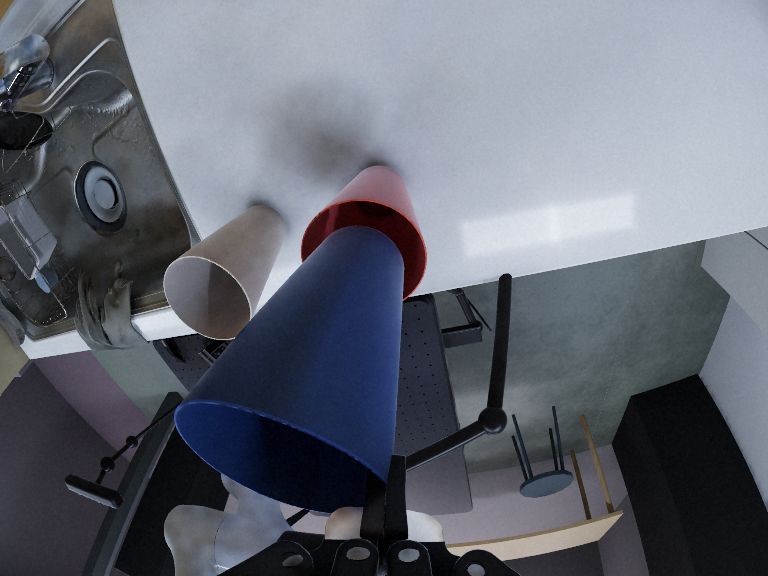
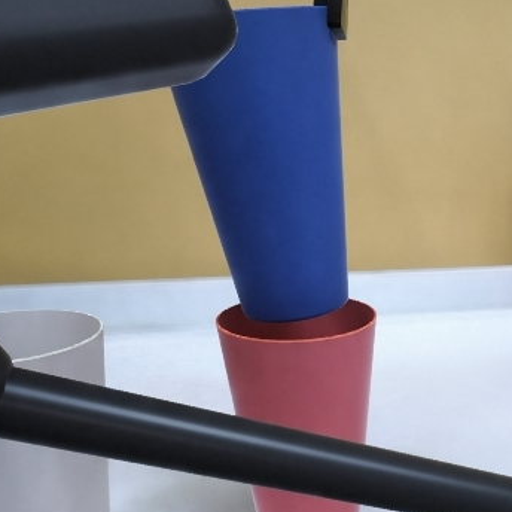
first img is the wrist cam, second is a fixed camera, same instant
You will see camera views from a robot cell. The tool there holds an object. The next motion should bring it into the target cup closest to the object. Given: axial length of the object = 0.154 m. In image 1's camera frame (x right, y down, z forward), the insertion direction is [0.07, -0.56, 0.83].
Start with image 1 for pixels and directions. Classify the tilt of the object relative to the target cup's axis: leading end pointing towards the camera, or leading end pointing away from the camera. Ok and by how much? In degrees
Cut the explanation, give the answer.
Towards, 3.2 deg
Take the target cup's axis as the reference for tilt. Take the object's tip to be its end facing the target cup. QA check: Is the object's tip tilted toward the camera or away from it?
The tip is tilted 3.2° toward the camera.
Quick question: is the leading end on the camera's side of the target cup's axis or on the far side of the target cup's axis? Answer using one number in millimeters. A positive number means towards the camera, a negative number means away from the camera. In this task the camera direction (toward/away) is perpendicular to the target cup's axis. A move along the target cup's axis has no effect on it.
0
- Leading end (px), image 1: (361, 263)
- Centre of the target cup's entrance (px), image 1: (362, 259)
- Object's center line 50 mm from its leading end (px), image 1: (342, 308)
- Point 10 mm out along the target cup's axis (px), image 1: (361, 266)
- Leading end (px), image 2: (297, 306)
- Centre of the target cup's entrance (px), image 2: (297, 316)
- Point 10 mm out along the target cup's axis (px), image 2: (296, 299)
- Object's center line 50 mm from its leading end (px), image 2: (281, 220)
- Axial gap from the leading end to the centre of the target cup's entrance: 6 mm
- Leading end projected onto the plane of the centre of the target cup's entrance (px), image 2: (297, 316)
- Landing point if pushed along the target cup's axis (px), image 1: (362, 259)
